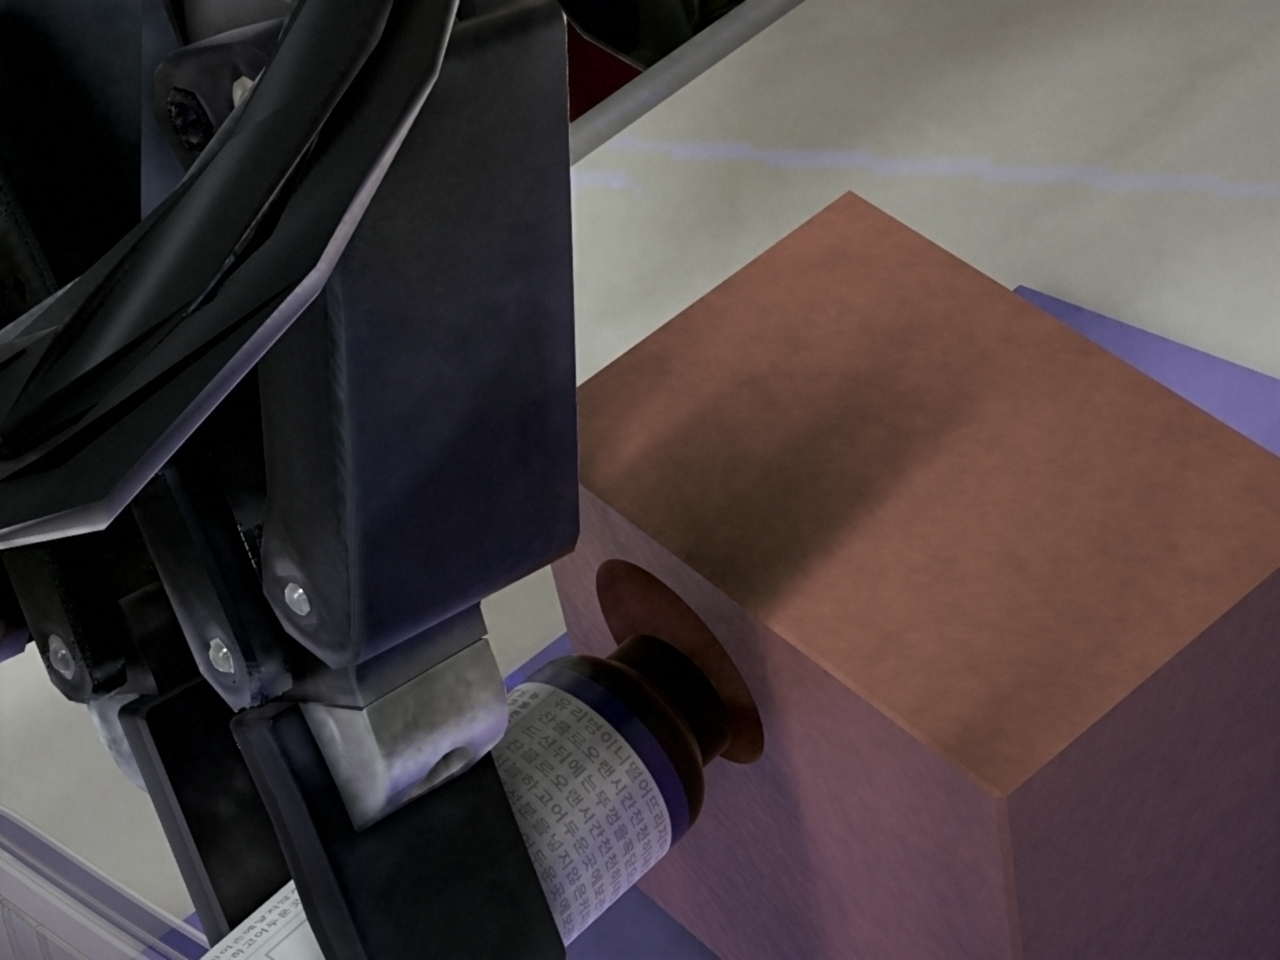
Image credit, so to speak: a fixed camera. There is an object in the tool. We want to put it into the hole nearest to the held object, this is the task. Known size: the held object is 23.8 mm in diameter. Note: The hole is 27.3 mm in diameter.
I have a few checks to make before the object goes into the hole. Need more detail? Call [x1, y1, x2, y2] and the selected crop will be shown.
[320, 340, 790, 810]
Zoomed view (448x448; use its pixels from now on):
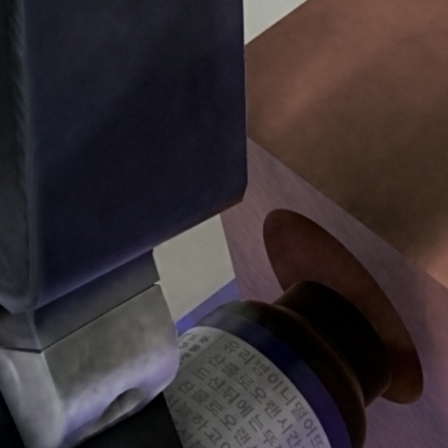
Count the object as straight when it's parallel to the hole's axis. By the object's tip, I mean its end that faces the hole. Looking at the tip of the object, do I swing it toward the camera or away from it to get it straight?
Toward
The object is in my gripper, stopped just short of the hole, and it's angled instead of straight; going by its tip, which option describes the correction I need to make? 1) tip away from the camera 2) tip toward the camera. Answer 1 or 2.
2
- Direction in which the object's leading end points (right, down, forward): [0.67, -0.56, 0.49]
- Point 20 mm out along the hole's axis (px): (209, 410)
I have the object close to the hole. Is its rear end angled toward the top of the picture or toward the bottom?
Bottom
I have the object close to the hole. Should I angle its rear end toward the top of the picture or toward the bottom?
Top
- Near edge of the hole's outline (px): (375, 280)
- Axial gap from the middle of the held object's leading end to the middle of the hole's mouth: 2.4 mm
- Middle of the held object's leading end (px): (339, 337)
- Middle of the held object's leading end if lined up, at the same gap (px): (326, 319)
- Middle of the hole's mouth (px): (341, 307)
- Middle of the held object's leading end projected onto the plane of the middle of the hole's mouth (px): (354, 325)
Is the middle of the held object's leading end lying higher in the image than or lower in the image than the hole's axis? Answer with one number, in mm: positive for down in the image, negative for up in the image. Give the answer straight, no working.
2.5
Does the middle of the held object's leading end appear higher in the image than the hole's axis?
No
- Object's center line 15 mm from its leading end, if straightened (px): (240, 415)
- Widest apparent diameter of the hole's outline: 239 px
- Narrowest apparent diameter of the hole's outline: 82 px
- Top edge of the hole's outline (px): (268, 213)
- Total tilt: 8 degrees
